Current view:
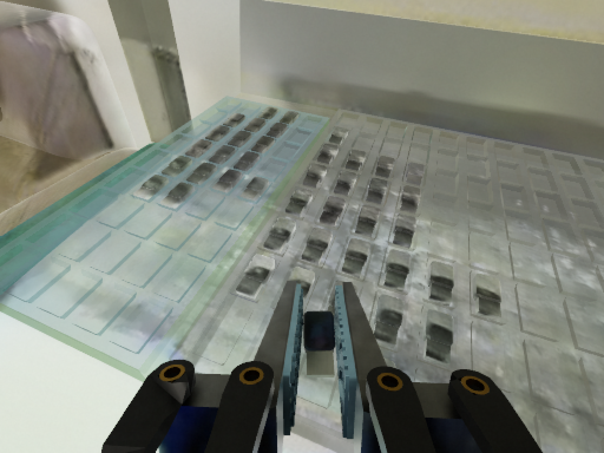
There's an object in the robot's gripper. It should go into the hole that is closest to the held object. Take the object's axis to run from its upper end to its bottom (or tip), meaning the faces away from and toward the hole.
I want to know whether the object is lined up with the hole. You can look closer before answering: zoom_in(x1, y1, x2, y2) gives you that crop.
zoom_in(220, 273, 400, 453)
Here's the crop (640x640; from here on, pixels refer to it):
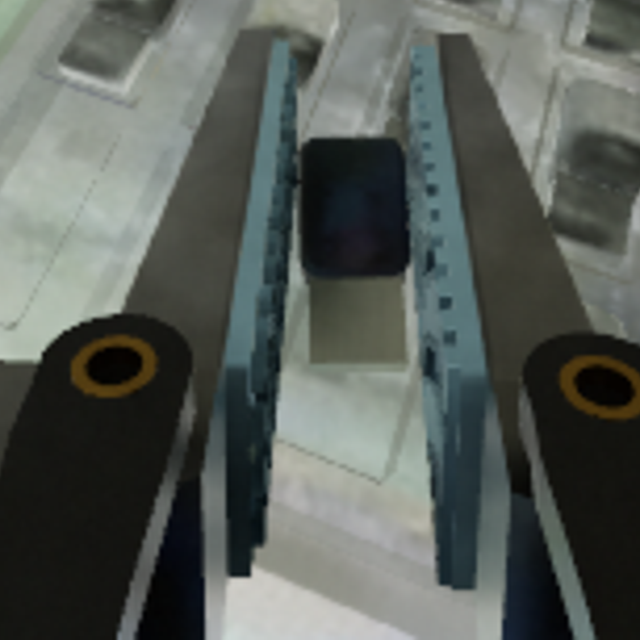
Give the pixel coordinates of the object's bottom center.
[354, 258]
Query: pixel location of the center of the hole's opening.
[358, 331]
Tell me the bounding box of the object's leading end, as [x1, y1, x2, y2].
[299, 154, 408, 376]
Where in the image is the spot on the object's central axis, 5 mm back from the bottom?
[354, 245]
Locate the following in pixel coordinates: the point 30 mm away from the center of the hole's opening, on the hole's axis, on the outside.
[379, 230]
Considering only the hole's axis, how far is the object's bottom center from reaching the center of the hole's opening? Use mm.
14.1 mm
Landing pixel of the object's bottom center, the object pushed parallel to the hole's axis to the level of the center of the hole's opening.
[346, 303]
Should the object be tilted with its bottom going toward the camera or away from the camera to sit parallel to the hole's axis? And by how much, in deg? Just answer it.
Toward, 7 degrees
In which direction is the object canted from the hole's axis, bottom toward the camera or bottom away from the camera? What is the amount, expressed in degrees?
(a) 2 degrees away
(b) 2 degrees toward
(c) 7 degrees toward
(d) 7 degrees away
d
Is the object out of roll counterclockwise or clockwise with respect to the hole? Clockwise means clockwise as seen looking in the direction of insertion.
Counterclockwise
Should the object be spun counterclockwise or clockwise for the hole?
Clockwise
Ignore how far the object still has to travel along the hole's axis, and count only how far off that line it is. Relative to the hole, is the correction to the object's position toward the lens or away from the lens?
Toward the lens
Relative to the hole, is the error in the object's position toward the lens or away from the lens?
Away from the lens
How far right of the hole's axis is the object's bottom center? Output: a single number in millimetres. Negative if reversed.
-2.5
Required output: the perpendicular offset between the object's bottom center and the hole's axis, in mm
4.2 mm
